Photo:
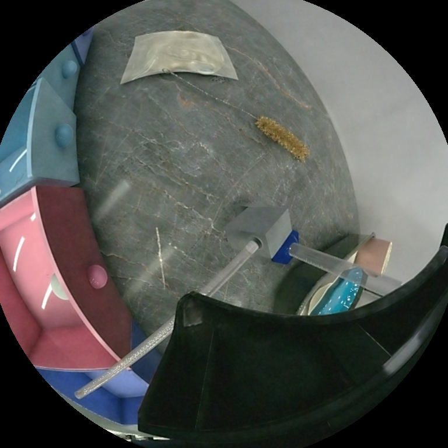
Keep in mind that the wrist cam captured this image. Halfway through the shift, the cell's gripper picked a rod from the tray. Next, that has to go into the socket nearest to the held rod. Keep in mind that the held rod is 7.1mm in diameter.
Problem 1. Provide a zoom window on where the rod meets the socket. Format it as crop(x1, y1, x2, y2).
crop(210, 190, 310, 290)
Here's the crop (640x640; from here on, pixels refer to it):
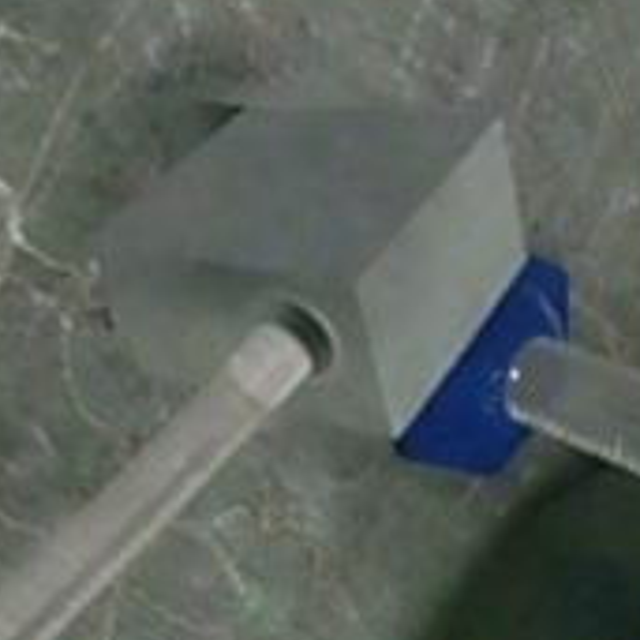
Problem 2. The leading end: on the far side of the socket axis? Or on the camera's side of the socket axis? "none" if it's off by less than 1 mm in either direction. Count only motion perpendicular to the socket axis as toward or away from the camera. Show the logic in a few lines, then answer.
Leading end at [284, 349], socket at [293, 337]
Gap along the axis ≈ 1.6 mm
Pushed straight in, it lands at [292, 340]
Its miss has a component of 2.2 px away from the camera
Scale that way ≈ 5.46 px/mm
Offset = 2.2 / 5.46 = 0.4 mm
Answer: none
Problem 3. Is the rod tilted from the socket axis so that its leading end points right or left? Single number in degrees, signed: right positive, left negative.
0
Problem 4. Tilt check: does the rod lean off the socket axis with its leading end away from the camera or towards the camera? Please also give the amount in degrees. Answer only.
towards, 11°
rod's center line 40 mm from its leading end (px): [20, 620]
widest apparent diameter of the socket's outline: 96 px
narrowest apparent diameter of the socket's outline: 57 px
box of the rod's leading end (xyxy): [258, 324, 310, 373]
